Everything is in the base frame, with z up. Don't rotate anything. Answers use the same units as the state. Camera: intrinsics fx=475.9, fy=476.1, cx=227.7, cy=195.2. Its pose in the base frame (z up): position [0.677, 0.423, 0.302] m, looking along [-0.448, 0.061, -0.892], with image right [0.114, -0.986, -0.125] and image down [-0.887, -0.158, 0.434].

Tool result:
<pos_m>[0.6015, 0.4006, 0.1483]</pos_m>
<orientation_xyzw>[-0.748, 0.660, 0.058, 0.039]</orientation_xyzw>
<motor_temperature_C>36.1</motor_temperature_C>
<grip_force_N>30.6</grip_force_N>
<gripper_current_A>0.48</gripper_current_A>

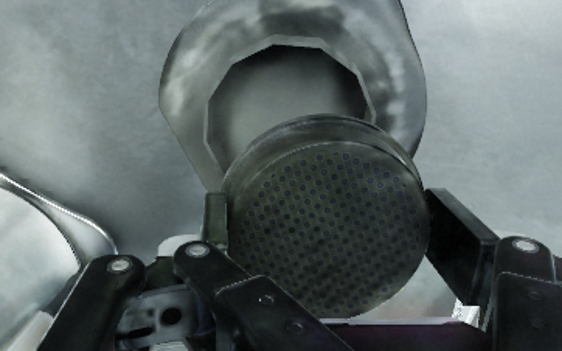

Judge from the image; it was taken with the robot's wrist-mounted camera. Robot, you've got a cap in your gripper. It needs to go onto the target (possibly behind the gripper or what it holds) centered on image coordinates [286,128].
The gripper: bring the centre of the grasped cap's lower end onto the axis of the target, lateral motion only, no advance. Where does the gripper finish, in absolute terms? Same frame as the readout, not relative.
[0.6272, 0.4166, 0.1483]
